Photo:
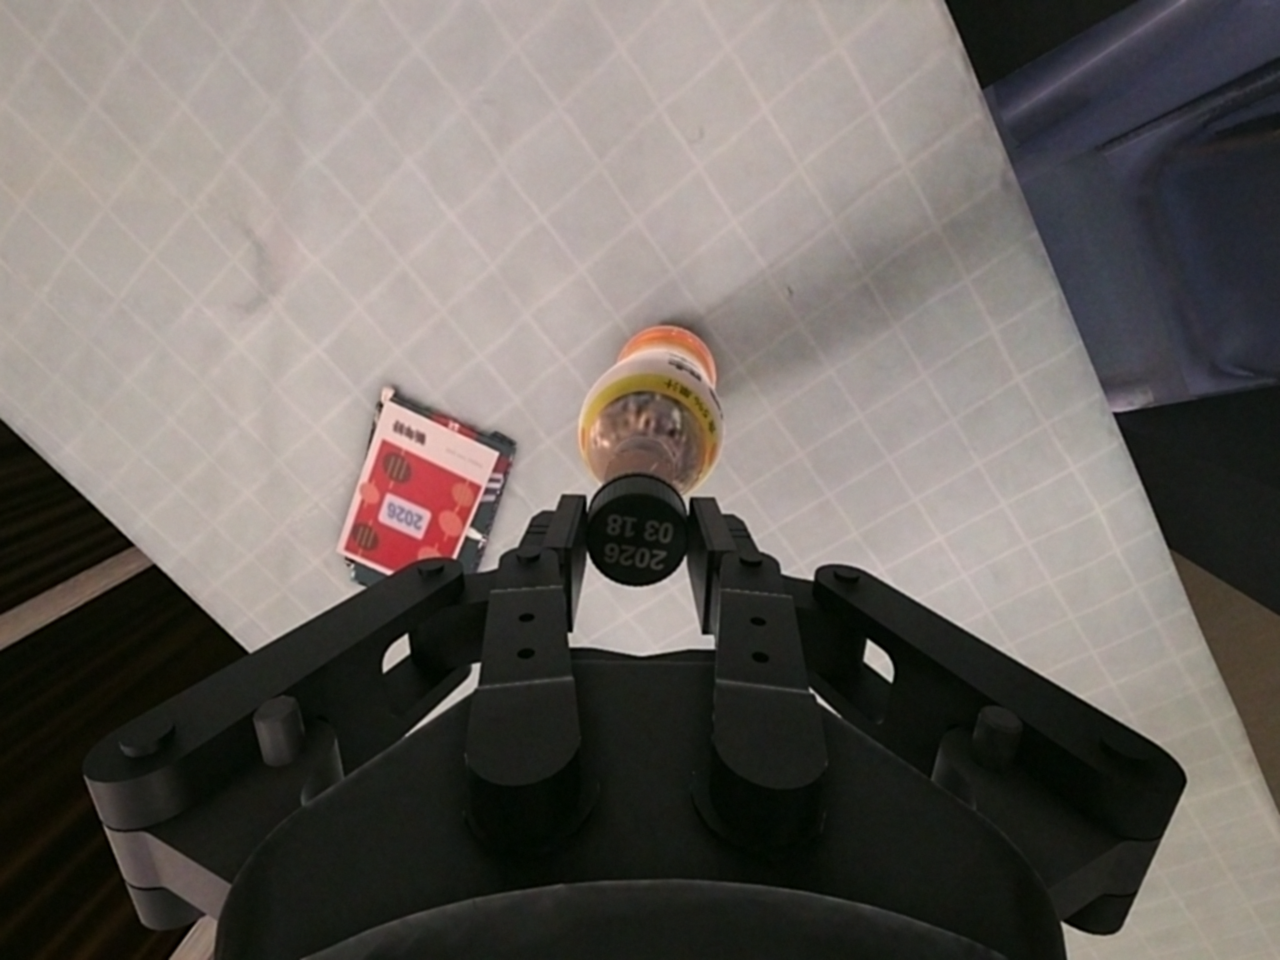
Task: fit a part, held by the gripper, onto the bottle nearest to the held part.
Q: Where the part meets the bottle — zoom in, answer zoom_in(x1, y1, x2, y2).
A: zoom_in(560, 400, 780, 620)
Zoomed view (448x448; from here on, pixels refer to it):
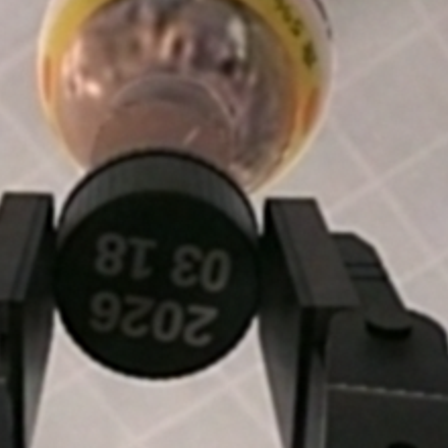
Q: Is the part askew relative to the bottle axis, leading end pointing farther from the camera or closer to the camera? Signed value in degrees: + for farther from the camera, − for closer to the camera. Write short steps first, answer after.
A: Leading end at [157, 242]
10 mm back along its center line: [157, 270]
If it were straight, that would be at [150, 273]
The difference has a component of 4.4 px closer to the camera
At about 6.3 px/mm, that's 4.4 / 6.3 = 0.7 mm
Its tail end leans asin(0.7 / 10) = 4° that way, so its leading end points farther from the camera
So: +4
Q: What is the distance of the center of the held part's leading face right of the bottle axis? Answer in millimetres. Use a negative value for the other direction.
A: +2.4
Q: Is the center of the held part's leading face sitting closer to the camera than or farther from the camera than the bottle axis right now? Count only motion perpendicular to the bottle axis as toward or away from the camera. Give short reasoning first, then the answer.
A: Leading end at [157, 242], bottle at [158, 169]
Gap along the axis ≈ 33.6 mm
Pushed straight on, it lands at [175, 159]
Its miss has a component of 14.2 px closer to the camera
Scale that way ≈ 5.22 px/mm
Offset = 14.2 / 5.22 = 2.7 mm
So: closer
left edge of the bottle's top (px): [89, 154]
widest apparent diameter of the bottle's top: 140 px
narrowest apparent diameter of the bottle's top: 128 px
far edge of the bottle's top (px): [144, 232]
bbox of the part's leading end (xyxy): [54, 145, 259, 334]
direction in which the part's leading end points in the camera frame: [-0.01, -0.33, 0.94]
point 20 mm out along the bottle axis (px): [147, 217]
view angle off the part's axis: 23°
